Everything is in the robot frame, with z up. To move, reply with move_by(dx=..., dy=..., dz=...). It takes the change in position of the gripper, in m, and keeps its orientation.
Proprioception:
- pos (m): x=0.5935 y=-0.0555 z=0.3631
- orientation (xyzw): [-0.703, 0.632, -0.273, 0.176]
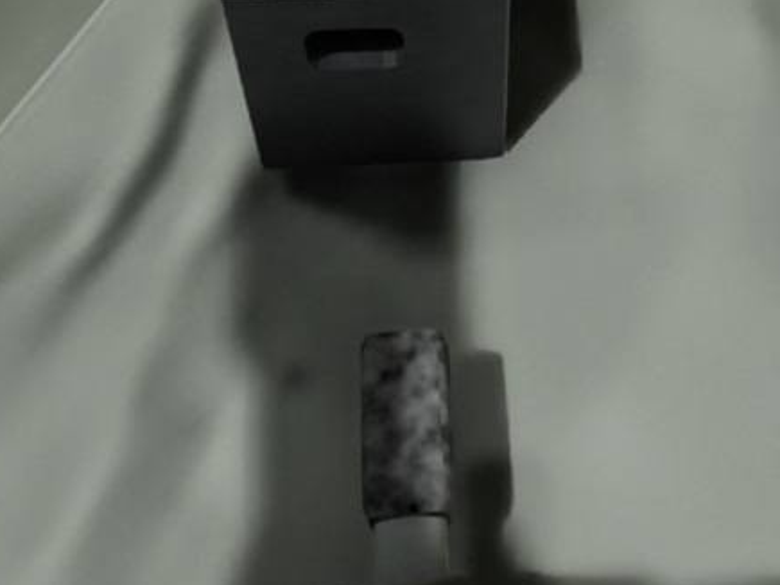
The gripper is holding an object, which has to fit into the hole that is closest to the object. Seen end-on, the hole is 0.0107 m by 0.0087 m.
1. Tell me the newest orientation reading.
[-0.703, 0.632, -0.273, 0.176]
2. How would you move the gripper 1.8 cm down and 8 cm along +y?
move_by(dx=0.0000, dy=0.0800, dz=-0.0180)
